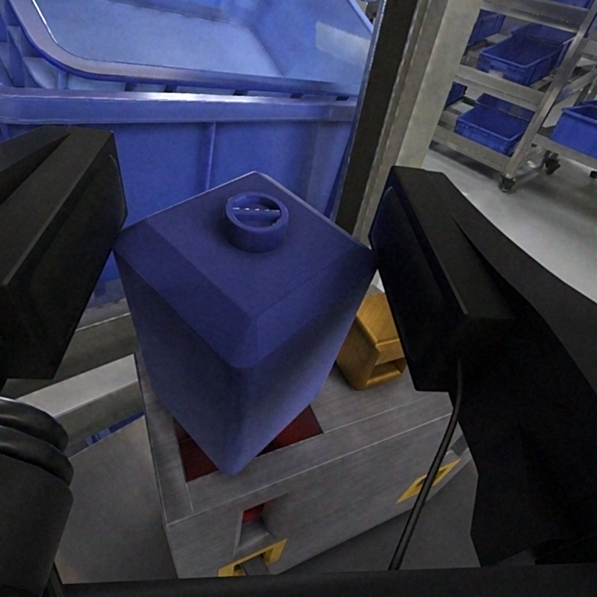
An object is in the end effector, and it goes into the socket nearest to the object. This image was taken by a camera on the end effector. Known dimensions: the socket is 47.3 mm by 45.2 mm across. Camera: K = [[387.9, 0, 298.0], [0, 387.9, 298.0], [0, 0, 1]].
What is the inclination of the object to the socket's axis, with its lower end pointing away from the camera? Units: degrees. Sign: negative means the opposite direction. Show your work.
If it were straight, the object would be seen about 33° from end-on
It's seen about 26° from end-on
Its top leans 33 - 26 = 7° toward the camera, so its lower end points away from the camera
Final answer: 7
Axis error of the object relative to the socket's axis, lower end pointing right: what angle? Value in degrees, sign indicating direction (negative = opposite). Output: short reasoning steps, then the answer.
Lower end at x=238, y=387
50 mm back along its center line: x=247, y=299
If it were straight, that would be at x=246, y=280
The difference has a component of 2.4 px right
At about 3.91 px/mm, that's 2.4 / 3.91 = 0.6 mm
Its top leans asin(0.6 / 50) = 1° that way, so its lower end points left
Final answer: -1
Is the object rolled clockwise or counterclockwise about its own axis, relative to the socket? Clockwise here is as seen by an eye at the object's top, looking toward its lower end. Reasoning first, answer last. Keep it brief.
Across its lower end, its midline runs from x=200, y=348 to x=281, y=431
Matched to the socket, that would run from x=222, y=338 to x=258, y=445
So it's rolled about 24° counterclockwise
Final answer: Counterclockwise
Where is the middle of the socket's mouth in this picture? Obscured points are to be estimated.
x=238, y=398
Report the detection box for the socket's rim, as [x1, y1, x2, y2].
[160, 338, 323, 482]
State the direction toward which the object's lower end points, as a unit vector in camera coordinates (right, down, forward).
[-0.16, 0.62, 0.76]
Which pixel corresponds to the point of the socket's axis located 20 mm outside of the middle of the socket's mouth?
x=241, y=365
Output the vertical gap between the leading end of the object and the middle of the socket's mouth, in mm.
7.2
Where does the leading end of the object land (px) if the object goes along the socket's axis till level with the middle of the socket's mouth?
x=237, y=398
